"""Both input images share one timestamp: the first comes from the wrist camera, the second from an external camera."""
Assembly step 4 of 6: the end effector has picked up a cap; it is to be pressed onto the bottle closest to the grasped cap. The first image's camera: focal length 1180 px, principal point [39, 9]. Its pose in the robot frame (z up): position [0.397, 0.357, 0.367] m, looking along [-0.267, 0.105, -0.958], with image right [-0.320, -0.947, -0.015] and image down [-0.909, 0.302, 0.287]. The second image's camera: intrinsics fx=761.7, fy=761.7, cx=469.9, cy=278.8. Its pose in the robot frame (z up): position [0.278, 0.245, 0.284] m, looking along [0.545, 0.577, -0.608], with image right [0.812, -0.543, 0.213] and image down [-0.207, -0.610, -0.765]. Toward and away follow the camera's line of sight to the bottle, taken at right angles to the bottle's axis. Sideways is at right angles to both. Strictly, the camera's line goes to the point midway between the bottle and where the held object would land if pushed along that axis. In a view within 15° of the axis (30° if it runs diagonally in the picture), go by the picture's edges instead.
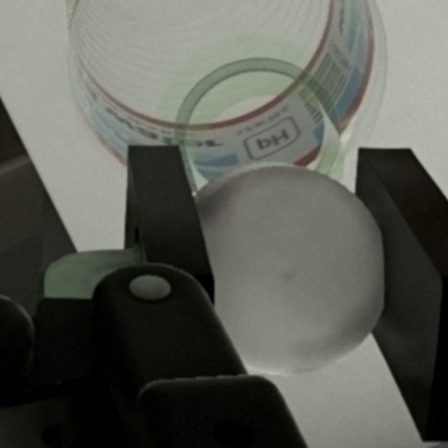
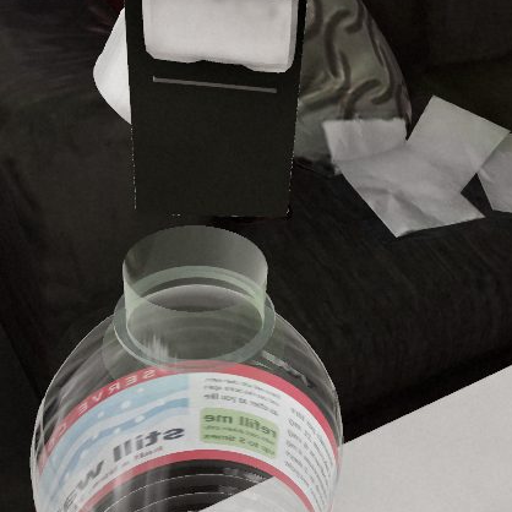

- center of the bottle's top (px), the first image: [257, 139]
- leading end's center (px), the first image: [270, 262]
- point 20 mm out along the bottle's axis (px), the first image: [278, 190]
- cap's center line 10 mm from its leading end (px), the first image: [285, 269]
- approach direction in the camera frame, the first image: [0.02, -0.29, 0.96]
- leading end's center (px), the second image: [185, 107]
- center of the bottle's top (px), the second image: [197, 312]
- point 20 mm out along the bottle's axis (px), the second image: [196, 224]
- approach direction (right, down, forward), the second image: [-0.21, 0.76, 0.61]
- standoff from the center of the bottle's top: 39.2 mm
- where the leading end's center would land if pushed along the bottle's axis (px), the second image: [188, 296]
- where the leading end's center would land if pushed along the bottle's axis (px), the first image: [229, 147]
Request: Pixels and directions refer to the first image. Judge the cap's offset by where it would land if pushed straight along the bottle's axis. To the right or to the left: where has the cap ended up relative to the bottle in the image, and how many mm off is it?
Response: To the left, 4.8 mm
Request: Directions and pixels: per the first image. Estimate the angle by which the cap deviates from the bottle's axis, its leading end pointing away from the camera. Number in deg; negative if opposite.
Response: 21
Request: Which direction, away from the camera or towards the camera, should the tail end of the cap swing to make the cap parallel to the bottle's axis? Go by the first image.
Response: away
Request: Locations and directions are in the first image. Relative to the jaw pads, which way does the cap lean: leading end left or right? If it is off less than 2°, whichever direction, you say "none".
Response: none
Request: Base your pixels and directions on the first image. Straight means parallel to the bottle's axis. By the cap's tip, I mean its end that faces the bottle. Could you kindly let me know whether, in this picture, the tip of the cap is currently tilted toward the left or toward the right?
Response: The tip is tilted toward the left.
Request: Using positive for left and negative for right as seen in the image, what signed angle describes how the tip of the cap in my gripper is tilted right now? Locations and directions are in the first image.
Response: 9°
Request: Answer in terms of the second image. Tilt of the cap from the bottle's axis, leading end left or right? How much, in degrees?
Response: left, 23°
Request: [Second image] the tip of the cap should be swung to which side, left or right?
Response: right
